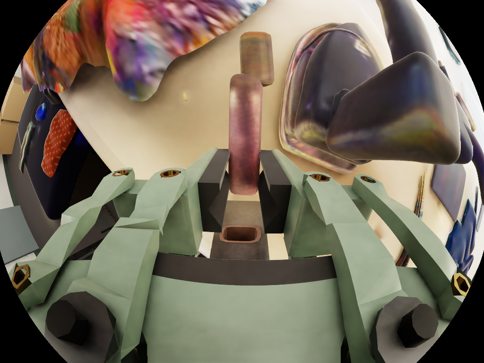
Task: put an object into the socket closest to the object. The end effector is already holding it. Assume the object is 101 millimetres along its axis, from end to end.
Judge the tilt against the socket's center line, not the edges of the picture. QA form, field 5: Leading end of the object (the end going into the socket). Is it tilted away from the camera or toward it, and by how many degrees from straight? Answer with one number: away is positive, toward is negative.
-14°
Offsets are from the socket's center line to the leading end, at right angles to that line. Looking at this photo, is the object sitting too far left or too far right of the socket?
It's sitting too far right.
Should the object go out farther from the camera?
No
